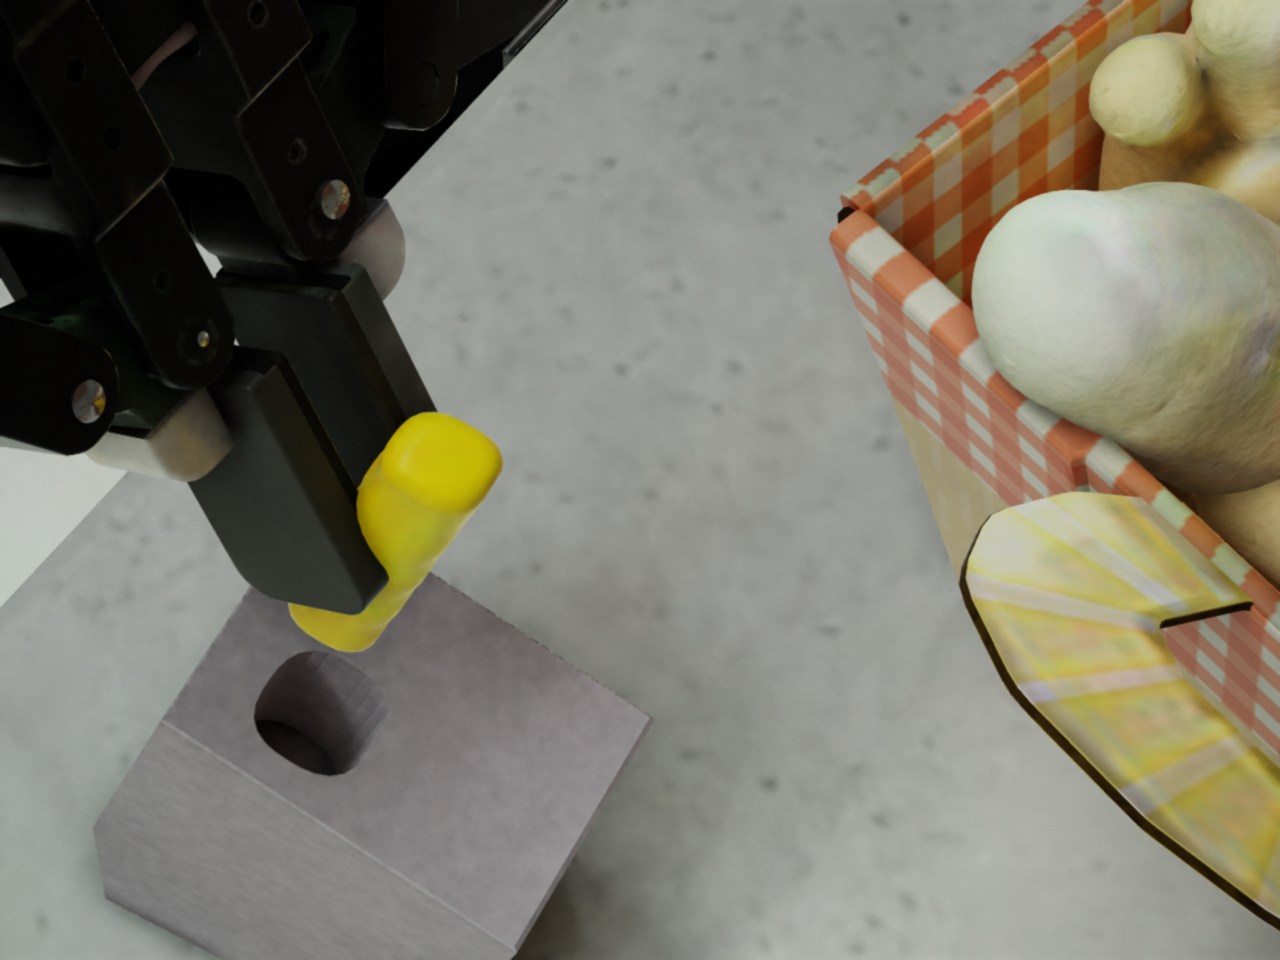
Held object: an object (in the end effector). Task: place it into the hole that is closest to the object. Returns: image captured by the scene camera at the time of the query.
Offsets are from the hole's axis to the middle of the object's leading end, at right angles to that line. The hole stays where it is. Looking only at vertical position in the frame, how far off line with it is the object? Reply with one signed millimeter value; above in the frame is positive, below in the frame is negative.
+4.3 mm

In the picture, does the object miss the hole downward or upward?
It misses upward in the picture.

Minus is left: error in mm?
-4.5 mm
